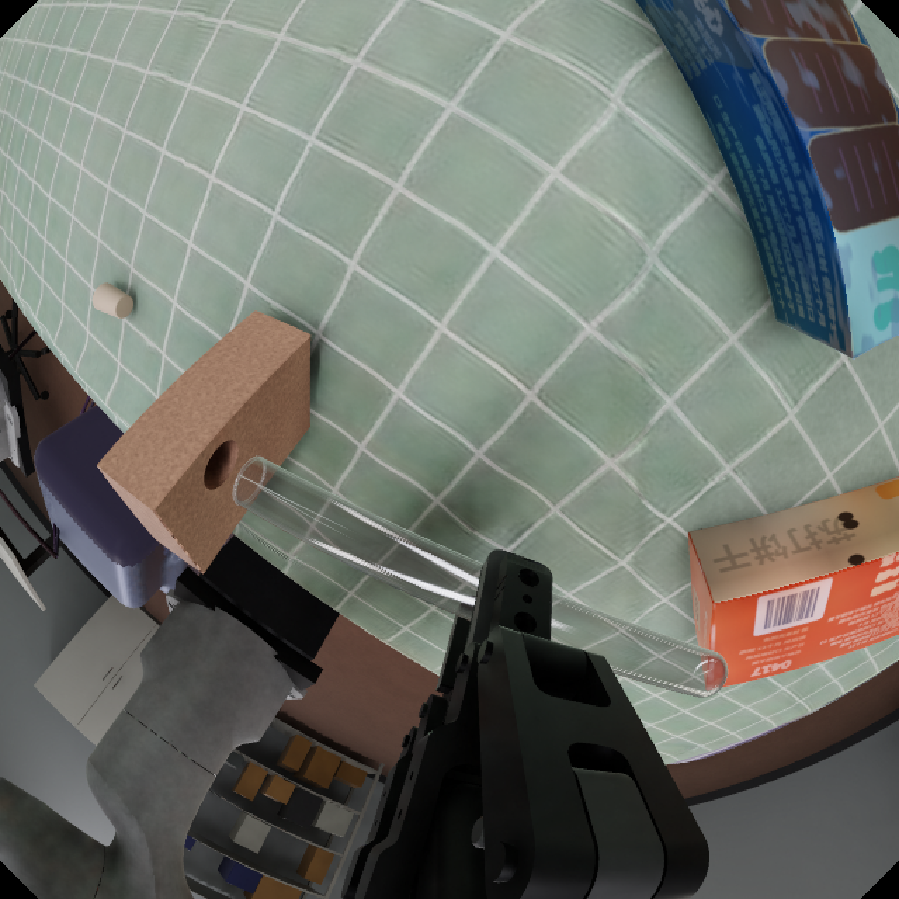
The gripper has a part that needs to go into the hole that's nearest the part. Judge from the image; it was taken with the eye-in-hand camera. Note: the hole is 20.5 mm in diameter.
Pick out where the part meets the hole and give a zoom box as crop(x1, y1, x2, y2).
crop(200, 390, 460, 650)
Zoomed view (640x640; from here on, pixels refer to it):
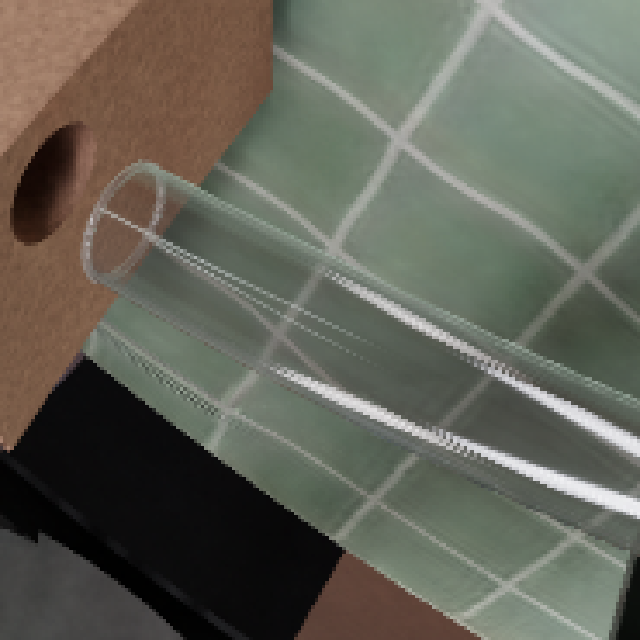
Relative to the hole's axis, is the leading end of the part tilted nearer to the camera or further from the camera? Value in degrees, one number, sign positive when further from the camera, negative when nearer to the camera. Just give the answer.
4
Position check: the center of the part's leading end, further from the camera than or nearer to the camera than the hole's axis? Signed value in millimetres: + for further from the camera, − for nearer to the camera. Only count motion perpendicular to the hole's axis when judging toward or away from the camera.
1.5
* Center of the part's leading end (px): (121, 220)
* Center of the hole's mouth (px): (54, 183)
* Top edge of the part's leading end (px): (152, 162)
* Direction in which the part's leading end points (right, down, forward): [-0.91, -0.40, 0.08]
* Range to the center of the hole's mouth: 16.2 cm
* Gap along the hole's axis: 12.2 mm
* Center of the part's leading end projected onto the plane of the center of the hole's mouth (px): (59, 183)
